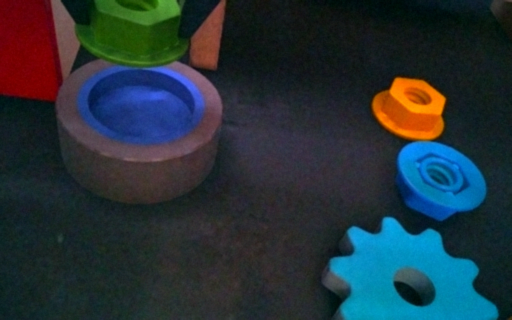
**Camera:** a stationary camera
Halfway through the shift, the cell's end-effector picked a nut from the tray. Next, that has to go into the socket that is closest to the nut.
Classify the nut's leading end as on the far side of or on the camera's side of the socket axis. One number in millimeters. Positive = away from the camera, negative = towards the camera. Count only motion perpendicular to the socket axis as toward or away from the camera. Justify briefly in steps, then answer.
Lower end at (133, 35), socket at (142, 100)
Gap along the axis ≈ 23.8 mm
Pushed straight in, it lands at (132, 94)
Its miss has a component of 5.7 px away from the camera
Scale that way ≈ 1.85 px/mm
Offset = 5.7 / 1.85 = 3.1 mm
Answer: 3.1
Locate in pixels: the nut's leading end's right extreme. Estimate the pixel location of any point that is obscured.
(188, 43)
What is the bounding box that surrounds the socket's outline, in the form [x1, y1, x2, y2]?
[88, 69, 194, 137]
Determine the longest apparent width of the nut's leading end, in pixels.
114
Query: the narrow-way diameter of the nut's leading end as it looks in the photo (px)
61
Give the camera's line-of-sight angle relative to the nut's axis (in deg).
57
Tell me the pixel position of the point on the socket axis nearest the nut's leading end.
(144, 42)
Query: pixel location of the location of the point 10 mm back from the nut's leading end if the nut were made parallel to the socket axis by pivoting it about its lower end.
(133, 6)
